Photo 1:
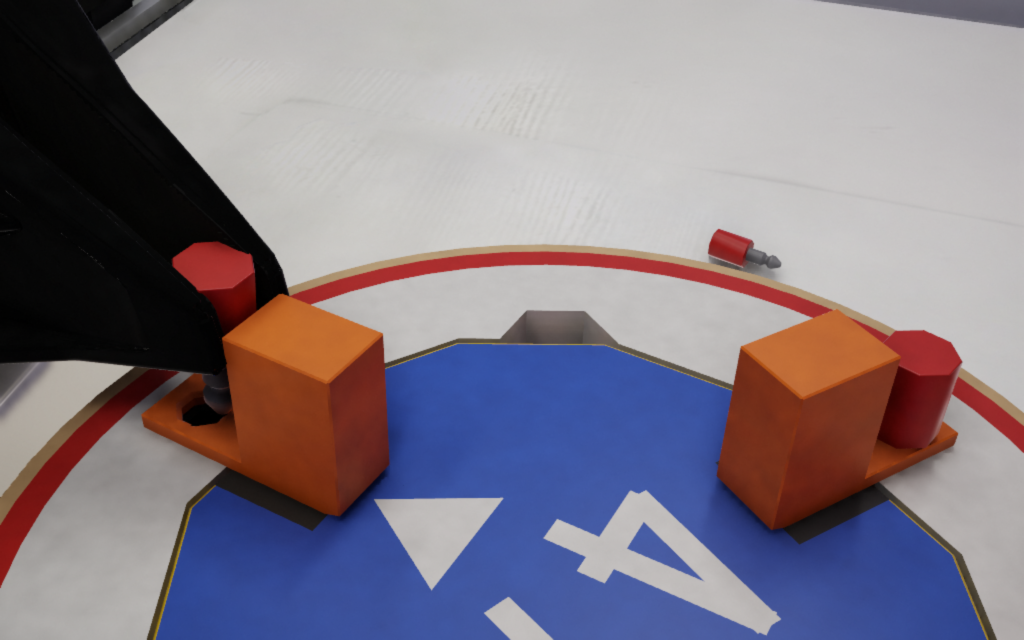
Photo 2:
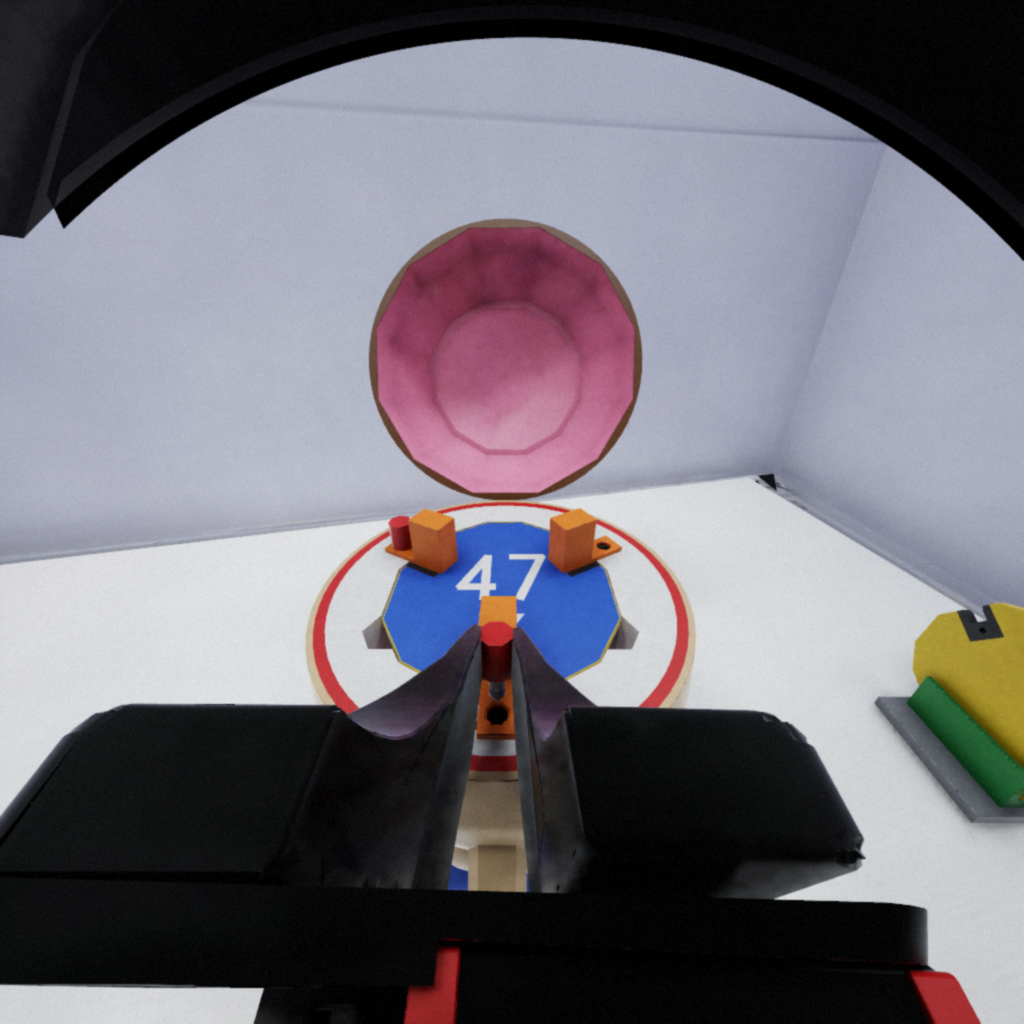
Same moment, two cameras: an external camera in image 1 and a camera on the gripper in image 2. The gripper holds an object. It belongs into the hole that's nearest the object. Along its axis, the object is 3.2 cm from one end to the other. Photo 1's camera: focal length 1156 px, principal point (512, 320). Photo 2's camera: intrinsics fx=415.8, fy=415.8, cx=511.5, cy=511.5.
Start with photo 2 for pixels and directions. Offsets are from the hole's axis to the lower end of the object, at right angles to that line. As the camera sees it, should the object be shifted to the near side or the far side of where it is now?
the near side
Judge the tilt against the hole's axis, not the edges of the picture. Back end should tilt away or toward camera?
toward
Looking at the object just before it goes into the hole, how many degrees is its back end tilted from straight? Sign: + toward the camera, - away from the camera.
-6°
